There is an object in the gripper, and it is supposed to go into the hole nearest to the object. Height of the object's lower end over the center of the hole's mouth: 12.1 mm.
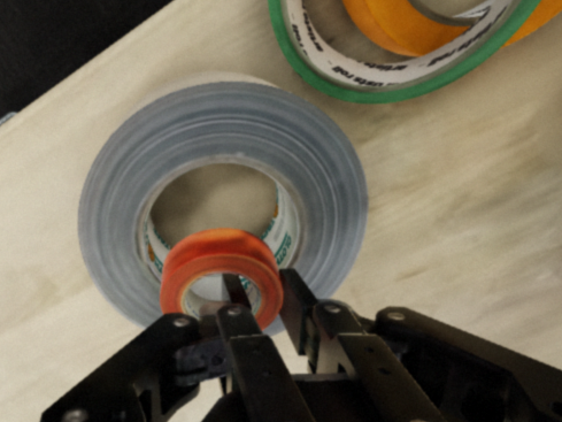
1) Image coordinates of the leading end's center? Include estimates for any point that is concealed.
[219, 275]
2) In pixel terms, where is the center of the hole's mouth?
[220, 240]
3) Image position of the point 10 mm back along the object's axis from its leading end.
[220, 289]
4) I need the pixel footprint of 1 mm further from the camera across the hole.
1.8
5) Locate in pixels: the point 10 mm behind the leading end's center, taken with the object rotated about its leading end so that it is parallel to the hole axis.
[221, 287]
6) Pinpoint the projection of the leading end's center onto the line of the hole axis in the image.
[222, 253]
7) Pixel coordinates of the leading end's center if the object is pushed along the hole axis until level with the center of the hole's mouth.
[217, 261]
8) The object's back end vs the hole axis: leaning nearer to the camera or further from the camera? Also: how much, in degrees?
5° further
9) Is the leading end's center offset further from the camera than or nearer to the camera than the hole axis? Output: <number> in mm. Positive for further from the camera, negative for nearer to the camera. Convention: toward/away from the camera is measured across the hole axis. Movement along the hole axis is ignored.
11.7
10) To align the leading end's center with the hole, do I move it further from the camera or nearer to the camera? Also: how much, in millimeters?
11.7 mm nearer
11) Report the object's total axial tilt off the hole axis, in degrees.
6
